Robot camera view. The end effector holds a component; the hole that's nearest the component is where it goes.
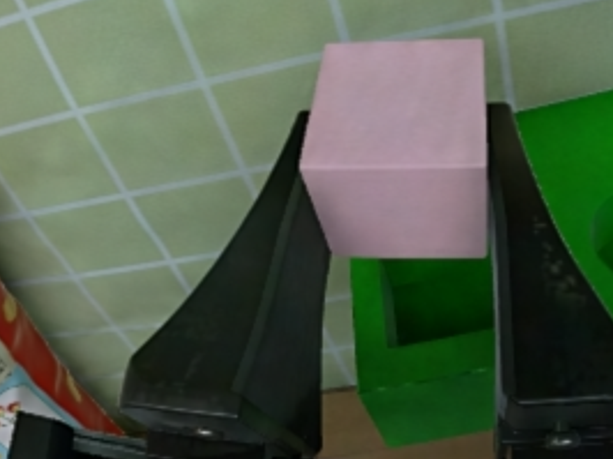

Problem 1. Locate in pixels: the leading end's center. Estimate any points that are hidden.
(413, 195)
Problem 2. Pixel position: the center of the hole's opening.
(447, 281)
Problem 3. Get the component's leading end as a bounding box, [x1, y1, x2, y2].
[332, 138, 487, 259]
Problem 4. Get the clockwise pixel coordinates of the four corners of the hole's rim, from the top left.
(376, 245), (499, 219), (527, 320), (386, 349)
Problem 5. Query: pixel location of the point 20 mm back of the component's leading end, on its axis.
(404, 143)
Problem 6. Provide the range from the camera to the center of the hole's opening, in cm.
18.2 cm
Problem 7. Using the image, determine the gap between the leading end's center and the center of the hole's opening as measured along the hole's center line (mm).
32
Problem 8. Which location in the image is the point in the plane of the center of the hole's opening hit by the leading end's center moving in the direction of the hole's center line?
(434, 275)
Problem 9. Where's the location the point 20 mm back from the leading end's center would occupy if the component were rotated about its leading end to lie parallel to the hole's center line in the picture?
(396, 133)
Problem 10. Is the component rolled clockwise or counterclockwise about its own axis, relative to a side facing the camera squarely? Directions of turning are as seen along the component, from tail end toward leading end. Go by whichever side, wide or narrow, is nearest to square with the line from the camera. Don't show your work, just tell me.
Clockwise
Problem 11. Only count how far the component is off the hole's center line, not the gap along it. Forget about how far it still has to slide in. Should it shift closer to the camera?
Yes
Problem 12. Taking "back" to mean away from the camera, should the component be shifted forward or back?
forward
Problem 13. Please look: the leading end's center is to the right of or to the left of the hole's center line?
Left
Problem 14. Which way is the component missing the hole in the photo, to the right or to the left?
It's missing it to the left.
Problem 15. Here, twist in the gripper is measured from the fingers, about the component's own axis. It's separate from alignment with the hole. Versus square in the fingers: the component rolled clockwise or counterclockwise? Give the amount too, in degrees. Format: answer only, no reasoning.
1.0° clockwise
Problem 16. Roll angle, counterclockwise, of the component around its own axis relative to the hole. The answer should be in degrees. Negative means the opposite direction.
-10.9
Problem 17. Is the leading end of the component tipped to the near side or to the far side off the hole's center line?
Far side
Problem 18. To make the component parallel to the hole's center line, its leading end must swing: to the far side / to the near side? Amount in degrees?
10.4° to the near side
